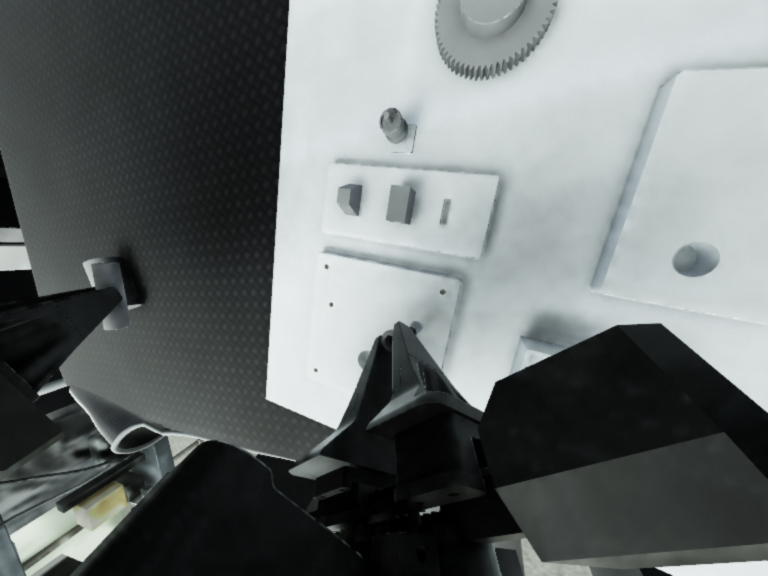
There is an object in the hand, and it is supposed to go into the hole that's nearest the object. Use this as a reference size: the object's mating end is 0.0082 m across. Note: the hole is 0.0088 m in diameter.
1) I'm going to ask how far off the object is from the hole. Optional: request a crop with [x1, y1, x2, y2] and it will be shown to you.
[370, 280, 470, 380]
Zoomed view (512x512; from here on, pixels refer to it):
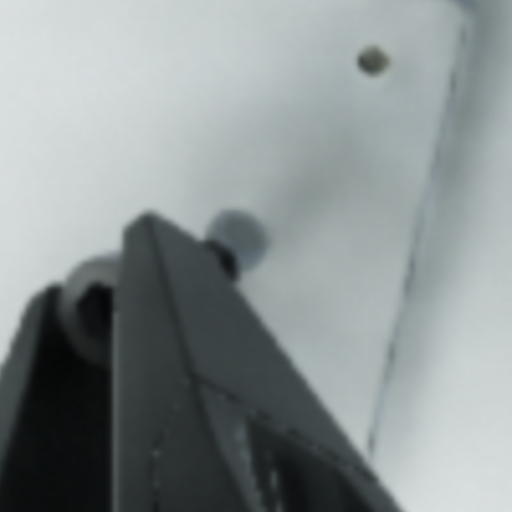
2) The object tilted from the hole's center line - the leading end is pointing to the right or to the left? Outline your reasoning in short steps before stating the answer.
Leading end at (212, 269)
20 mm back along its center line: (137, 299)
If it were straight, that would be at (174, 323)
The difference has a component of 39.3 px to the left
At about 8.06 px/mm, that's 39.3 / 8.06 = 4.9 mm
Its back end leans asin(4.9 / 20) = 14° that way, so its leading end points to the right
=> Right
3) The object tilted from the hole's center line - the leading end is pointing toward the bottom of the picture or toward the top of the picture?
Down
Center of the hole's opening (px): (236, 241)
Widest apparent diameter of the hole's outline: 65 px
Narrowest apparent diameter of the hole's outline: 59 px
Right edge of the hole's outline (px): (268, 244)
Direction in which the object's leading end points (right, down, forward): [0.55, -0.03, 0.84]
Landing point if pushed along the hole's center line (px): (223, 253)
